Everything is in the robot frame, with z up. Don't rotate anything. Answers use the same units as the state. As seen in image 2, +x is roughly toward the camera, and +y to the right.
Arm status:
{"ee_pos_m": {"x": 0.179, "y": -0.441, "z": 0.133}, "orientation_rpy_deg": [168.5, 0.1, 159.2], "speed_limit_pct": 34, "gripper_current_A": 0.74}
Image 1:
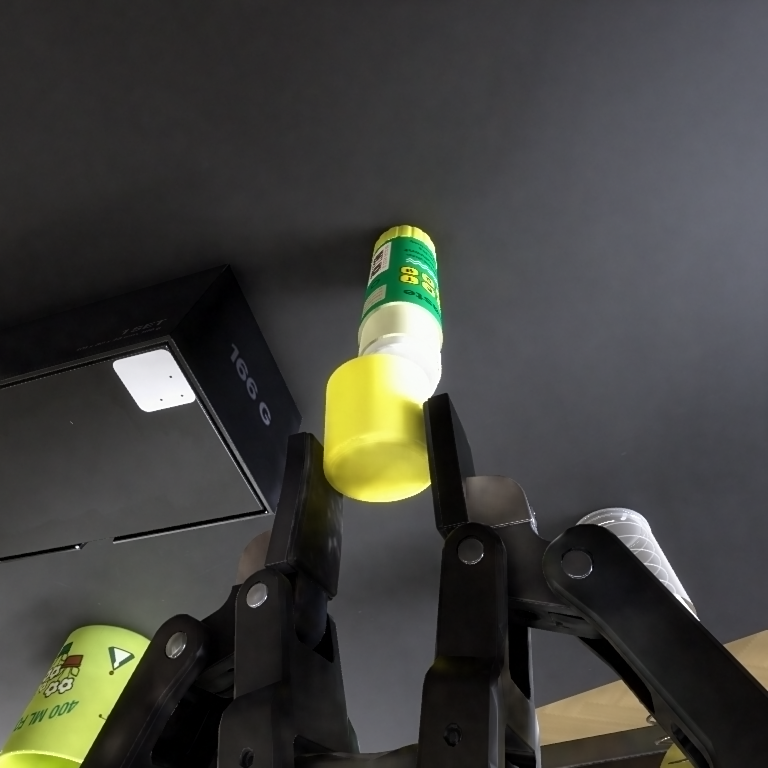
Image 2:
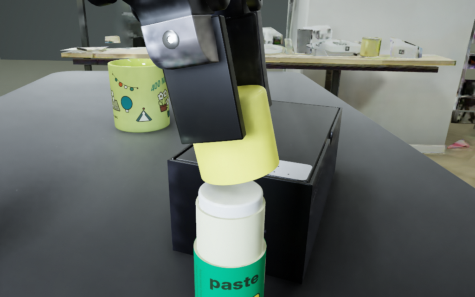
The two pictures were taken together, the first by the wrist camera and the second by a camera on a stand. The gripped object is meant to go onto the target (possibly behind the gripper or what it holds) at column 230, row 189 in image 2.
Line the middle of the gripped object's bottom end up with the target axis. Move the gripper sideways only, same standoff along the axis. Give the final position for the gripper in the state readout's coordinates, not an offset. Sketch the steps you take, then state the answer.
Now at {"x": 0.179, "y": -0.441, "z": 0.133}
Move by {"x": 0.004, "y": -0.004, "z": 0.000}
x: 0.179 + 0.004 = 0.183
y: -0.441 - 0.004 = -0.445
z: 0.133 + 0.000 = 0.133
So: {"x": 0.183, "y": -0.445, "z": 0.133}
